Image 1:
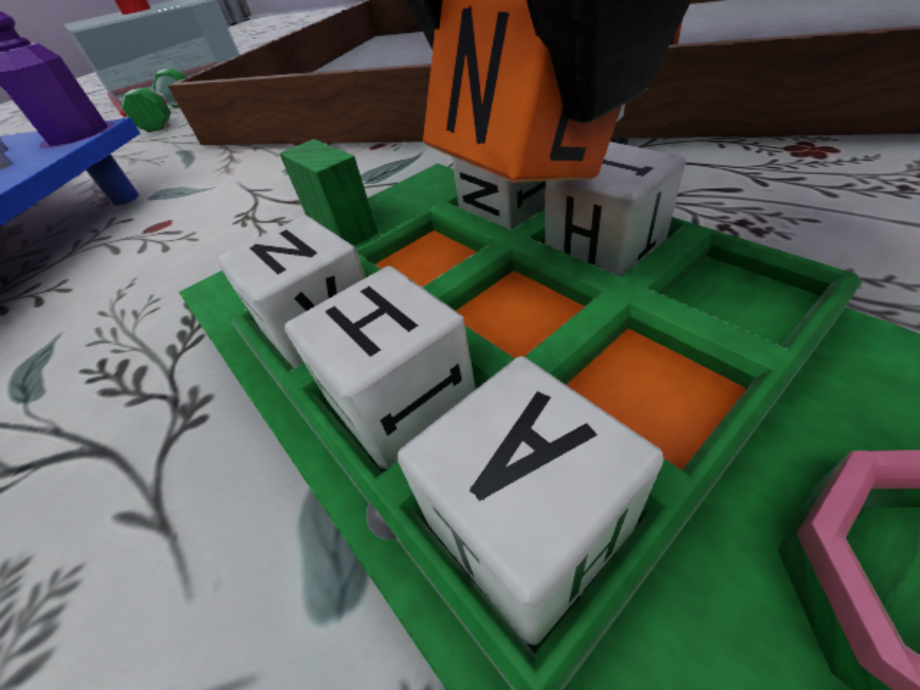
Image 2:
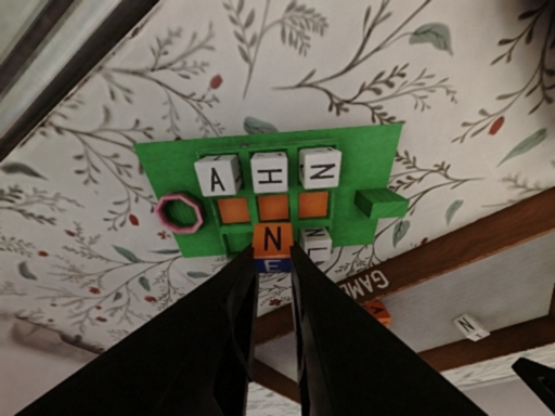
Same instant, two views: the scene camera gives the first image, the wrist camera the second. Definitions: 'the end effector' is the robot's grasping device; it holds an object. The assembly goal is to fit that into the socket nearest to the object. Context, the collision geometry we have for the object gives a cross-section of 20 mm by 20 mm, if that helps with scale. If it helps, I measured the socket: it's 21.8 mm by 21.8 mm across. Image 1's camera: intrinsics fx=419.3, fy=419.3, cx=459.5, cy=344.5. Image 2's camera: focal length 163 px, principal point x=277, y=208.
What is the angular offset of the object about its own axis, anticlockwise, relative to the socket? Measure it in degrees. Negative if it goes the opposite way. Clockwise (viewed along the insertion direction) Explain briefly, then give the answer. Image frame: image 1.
Across its leading end, its midline runs from x=467, y=146 to x=560, y=182
Matched to the socket, that would run from x=466, y=146 to x=561, y=182
So it's rolled about 2° clockwise
So: -2

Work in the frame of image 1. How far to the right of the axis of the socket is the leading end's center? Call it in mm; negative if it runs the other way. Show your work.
Leading end at x=509, y=163, socket at x=515, y=296
Gap along the axis ≈ 26.3 mm
Pushed straight in, it lands at x=516, y=296
Its miss has a component of 0.9 px to the right
Scale that way ≈ 5.12 px/mm
Offset = 0.9 / 5.12 = 0.2 mm
So: 0.2

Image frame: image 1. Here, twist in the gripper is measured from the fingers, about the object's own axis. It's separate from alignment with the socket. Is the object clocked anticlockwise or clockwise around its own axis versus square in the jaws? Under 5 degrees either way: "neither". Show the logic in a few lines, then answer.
Across its leading end, its midline runs from x=467, y=146 to x=560, y=182
Square in the fingers, that would run from x=466, y=146 to x=560, y=182
So it's rolled about 1° clockwise
So: neither

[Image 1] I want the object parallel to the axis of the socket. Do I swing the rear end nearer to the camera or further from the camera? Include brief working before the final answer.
If it were straight, the object would be seen about 67° from end-on
It's seen about 80° from end-on
Its rear end leans 80 - 67 = 13° further from the camera, so its leading end points nearer to the camera
So: nearer

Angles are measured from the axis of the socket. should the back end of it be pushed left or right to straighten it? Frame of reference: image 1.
left

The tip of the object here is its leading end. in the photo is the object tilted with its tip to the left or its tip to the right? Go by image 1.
left
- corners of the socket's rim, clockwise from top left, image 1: x=432, y=302, x=512, y=248, x=602, y=290, x=518, y=359
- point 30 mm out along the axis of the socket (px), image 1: x=507, y=138
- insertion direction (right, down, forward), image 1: [0.13, 0.69, 0.71]
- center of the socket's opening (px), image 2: x=273, y=210
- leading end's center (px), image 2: x=273, y=232
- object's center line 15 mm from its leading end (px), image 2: x=273, y=256
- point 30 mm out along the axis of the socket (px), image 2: x=274, y=235
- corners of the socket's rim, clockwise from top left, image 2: x=255, y=196, x=289, y=194, x=290, y=222, x=259, y=225
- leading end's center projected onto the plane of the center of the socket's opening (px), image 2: x=273, y=210

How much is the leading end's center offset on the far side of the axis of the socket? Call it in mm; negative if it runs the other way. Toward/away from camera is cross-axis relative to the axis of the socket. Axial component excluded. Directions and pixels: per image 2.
0.2
